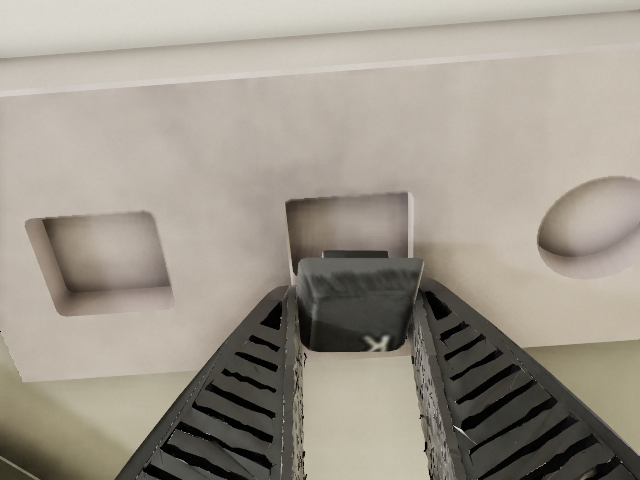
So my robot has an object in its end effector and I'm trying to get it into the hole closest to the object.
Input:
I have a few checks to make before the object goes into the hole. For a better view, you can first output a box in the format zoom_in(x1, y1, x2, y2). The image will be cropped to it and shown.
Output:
zoom_in(170, 90, 450, 370)
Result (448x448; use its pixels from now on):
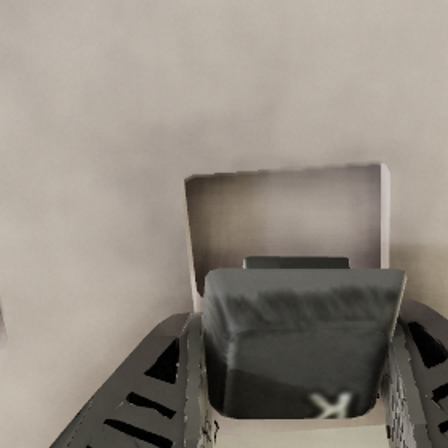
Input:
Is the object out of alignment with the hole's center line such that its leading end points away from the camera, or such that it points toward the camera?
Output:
toward
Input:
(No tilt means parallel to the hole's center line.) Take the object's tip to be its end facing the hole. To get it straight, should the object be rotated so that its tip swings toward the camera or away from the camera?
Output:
Away from the camera
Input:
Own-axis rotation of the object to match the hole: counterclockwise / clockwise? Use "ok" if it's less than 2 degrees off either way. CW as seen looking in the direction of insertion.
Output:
counterclockwise
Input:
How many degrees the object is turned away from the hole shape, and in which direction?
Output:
7.6° clockwise
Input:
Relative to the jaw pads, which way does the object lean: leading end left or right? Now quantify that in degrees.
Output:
left, 1.4 degrees
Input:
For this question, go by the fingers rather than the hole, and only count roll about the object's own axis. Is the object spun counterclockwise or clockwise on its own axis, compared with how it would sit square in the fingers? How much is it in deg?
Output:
clockwise, 7.6 degrees
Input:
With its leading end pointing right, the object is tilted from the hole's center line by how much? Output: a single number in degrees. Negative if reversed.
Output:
-1.1
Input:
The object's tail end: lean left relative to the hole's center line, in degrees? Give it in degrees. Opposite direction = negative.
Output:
-1.1
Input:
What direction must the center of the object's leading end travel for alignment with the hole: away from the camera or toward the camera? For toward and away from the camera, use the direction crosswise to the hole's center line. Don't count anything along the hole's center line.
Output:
toward
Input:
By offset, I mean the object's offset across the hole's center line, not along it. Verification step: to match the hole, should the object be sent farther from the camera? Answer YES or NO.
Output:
NO
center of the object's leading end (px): (291, 293)
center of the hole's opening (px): (288, 253)
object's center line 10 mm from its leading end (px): (302, 374)
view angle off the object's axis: 47.6 degrees
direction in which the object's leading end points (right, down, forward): [-0.07, -0.70, 0.71]
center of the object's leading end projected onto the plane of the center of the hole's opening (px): (289, 269)
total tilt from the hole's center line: 9.1 degrees
